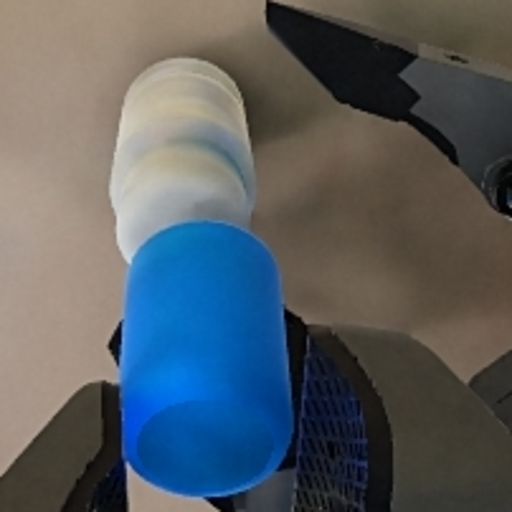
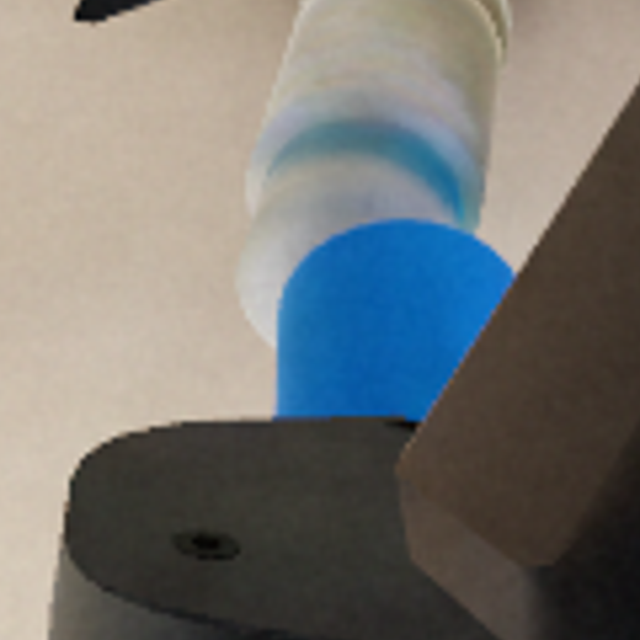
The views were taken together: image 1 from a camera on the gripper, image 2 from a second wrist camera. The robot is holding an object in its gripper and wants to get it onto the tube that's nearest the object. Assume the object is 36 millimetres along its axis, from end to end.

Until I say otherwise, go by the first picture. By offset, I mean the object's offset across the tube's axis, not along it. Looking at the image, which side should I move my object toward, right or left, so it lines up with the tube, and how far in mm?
Left, 3.0 mm

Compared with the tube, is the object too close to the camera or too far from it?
Too far

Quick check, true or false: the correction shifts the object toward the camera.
True

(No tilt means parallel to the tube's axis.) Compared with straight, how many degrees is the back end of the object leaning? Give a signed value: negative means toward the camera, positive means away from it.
+8°
